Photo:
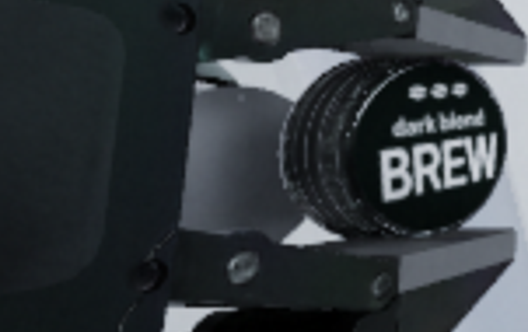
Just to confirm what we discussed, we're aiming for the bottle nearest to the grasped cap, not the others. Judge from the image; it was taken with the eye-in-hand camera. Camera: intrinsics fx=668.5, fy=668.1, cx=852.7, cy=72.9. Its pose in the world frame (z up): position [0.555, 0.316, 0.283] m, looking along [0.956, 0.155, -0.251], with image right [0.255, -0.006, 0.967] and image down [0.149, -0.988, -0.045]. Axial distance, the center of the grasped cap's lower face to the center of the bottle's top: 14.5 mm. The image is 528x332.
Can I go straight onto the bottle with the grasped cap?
Not yet. Swing the grasped cap's rear end 3.4° away from the viewer, pivoting on its leading end. Move the grasped cap 4.7 mm toward the bottom of the picture and 15.6 mm toward the viewer. Then push it straight on.

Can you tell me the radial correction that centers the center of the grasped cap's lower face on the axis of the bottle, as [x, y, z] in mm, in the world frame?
[-15.4, -5.4, 0.0]

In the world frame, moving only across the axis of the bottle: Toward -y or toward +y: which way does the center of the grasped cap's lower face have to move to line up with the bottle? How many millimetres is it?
5.4 mm -y

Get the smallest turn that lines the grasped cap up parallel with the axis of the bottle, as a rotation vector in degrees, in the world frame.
[-1, 3, 0]
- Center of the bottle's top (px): [239, 171]
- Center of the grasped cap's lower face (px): [375, 146]
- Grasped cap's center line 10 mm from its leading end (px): [410, 145]
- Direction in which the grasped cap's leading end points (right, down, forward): [-0.95, 0.04, 0.31]
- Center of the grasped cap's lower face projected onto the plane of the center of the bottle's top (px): [322, 147]
